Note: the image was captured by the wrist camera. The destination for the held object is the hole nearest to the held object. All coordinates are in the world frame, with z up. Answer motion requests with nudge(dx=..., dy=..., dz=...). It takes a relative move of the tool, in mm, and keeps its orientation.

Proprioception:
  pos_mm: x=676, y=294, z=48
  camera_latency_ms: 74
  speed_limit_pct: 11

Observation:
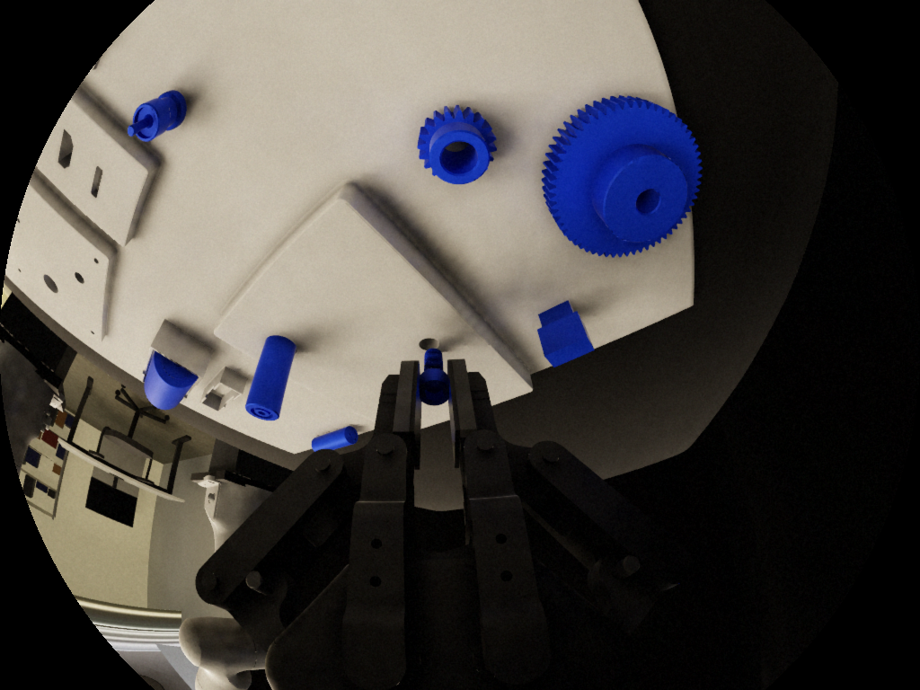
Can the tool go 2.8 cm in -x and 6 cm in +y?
nudge(dx=-28, dy=60, dz=0)
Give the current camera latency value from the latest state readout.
74 ms
